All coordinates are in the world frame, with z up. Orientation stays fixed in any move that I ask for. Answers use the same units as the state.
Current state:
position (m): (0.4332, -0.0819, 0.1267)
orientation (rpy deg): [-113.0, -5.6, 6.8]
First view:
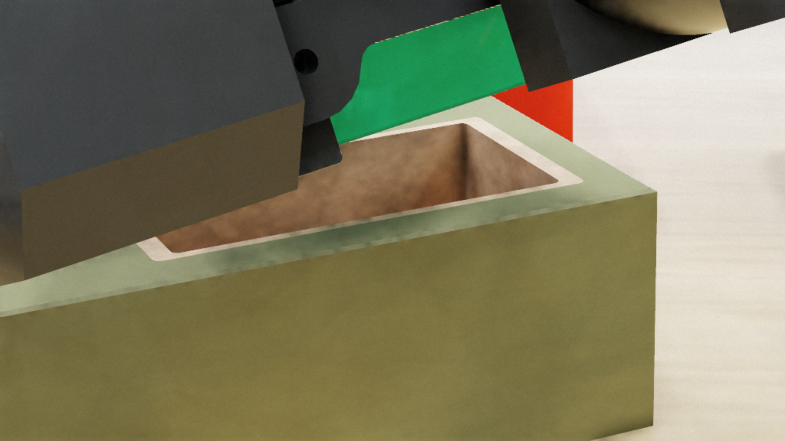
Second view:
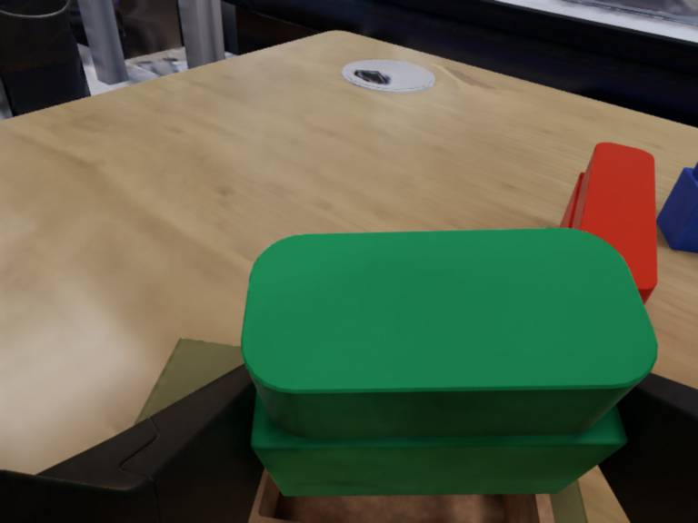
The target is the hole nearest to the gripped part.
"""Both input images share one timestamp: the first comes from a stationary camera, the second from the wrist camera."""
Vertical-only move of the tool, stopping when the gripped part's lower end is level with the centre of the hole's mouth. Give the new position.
(0.4332, -0.0819, 0.1105)
